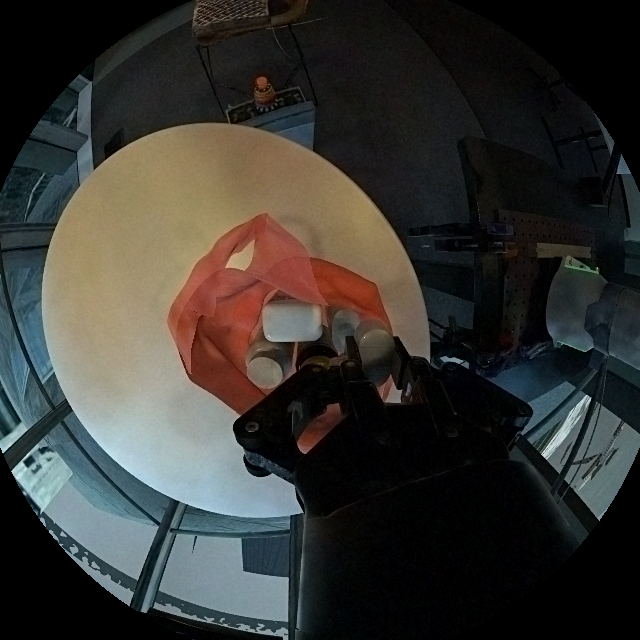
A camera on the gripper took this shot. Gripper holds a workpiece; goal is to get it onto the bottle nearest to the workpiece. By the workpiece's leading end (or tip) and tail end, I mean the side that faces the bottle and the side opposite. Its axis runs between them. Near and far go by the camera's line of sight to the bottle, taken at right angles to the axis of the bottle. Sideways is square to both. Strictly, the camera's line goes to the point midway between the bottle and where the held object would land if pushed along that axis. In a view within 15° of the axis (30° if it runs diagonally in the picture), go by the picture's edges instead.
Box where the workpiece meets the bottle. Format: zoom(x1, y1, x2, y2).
zoom(320, 280, 430, 390)
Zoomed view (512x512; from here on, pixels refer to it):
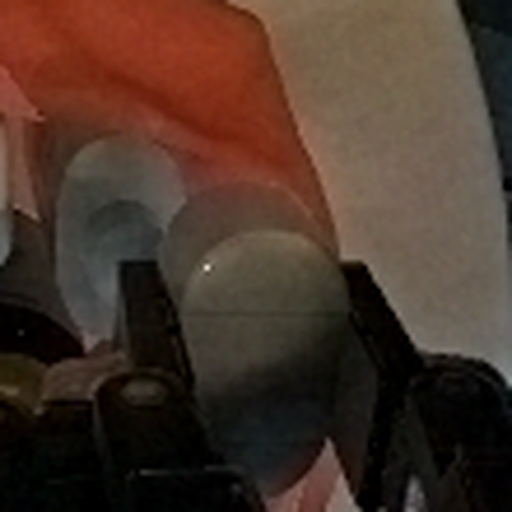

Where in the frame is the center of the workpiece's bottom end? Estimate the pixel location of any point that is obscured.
(233, 315)

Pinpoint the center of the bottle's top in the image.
(133, 266)

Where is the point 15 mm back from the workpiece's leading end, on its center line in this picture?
(249, 361)

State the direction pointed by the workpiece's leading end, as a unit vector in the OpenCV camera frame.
[0.03, -0.34, 0.94]

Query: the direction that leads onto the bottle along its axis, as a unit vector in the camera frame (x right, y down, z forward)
[-0.05, -0.30, 0.95]

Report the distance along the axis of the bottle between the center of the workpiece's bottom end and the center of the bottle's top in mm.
42.4 mm

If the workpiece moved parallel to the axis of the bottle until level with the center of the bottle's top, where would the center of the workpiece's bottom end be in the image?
(180, 226)

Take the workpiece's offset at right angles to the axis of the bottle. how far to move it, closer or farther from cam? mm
farther, 2.8 mm

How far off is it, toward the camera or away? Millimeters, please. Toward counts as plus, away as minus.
+2.8 mm

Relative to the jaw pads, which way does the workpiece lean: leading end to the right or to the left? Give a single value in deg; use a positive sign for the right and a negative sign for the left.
0

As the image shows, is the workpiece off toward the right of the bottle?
Yes

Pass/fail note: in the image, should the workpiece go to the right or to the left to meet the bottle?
To the left

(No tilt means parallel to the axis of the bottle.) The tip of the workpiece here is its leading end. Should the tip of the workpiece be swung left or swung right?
It should be swung left.

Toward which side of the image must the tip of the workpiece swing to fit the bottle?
Left

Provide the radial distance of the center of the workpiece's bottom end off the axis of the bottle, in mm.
11.9
